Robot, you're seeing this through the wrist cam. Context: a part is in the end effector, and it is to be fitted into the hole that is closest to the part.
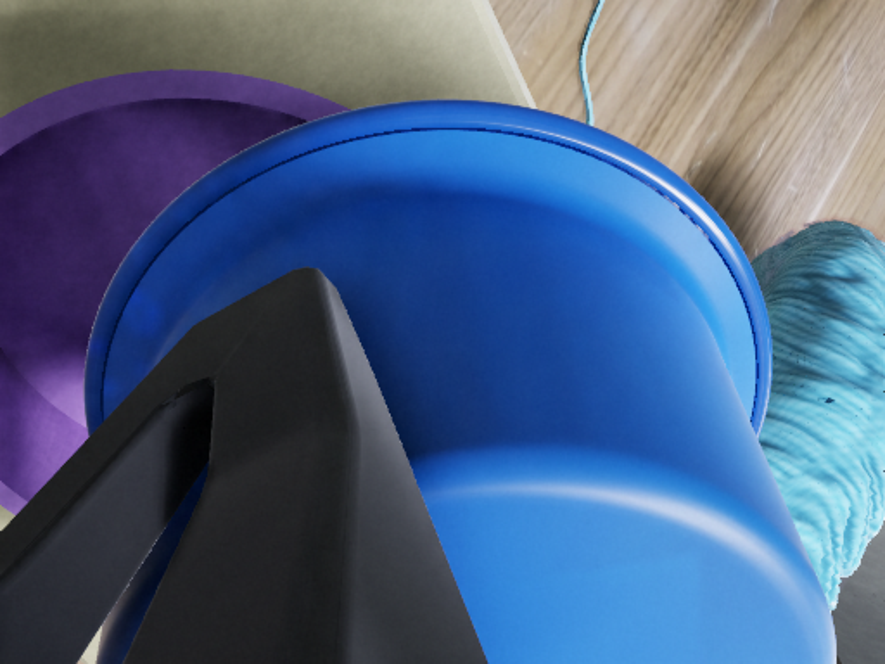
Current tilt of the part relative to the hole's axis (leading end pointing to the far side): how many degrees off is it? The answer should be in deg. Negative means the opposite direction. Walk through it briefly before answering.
Leading end at (434, 413)
20 mm back along its center line: (448, 531)
If it were straight, that would be at (447, 530)
The difference has a component of 1.5 px to the far side
At about 6.88 px/mm, that's 1.5 / 6.88 = 0.2 mm
Its tail end leans asin(0.2 / 20) = 1° that way, so its leading end points to the near side
Final answer: -1

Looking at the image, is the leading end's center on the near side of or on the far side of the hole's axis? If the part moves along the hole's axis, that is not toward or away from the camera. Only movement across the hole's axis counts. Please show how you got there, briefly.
Leading end at (434, 413), hole at (212, 363)
Gap along the axis ≈ 29.8 mm
Pushed straight in, it lands at (419, 287)
Its miss has a component of 83.9 px to the near side
Scale that way ≈ 5.64 px/mm
Offset = 83.9 / 5.64 = 14.9 mm
Final answer: Near side

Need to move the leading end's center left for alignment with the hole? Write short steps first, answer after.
Leading end at (434, 413), hole at (212, 363)
Gap along the axis ≈ 29.8 mm
Pushed straight in, it lands at (419, 287)
Its miss has a component of 203.7 px right
Scale that way ≈ 6.8 px/mm
Offset = 203.7 / 6.8 = 30.0 mm
Final answer: Yes

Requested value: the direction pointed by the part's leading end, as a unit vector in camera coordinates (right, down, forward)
[-0.08, -0.56, 0.82]

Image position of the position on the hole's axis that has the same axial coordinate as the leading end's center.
(188, 499)

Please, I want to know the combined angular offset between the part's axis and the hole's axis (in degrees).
1°
